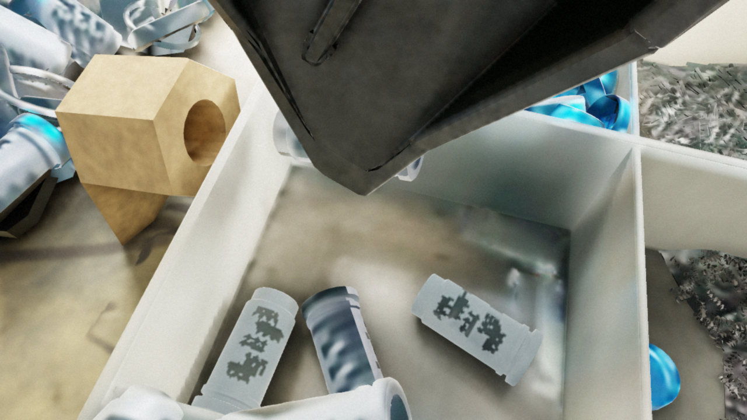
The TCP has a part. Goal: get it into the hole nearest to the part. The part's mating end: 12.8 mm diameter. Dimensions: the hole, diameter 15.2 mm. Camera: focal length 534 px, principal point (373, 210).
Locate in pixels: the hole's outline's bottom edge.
(204, 166)
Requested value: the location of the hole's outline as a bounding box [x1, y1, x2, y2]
[183, 99, 225, 166]
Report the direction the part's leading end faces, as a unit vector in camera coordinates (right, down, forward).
[-0.94, -0.16, 0.32]
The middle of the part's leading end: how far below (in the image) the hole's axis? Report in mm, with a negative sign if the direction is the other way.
-2.5
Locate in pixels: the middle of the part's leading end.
(285, 129)
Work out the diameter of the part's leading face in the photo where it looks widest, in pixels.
53 px
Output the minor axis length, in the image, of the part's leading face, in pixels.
26 px
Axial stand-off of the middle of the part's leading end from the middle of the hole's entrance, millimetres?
19.9 mm
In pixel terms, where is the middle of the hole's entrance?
(205, 133)
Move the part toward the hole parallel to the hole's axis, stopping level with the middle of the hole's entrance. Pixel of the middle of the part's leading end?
(209, 122)
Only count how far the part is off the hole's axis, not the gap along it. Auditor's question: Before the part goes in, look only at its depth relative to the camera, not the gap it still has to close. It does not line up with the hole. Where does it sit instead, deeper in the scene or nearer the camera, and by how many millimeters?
Deeper in the scene, 1.2 mm
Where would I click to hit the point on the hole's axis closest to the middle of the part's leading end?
(281, 140)
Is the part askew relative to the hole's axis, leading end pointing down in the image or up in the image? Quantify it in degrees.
Up, 2°
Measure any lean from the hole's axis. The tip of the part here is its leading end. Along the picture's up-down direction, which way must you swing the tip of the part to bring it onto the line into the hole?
Downward
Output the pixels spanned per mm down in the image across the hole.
4.4
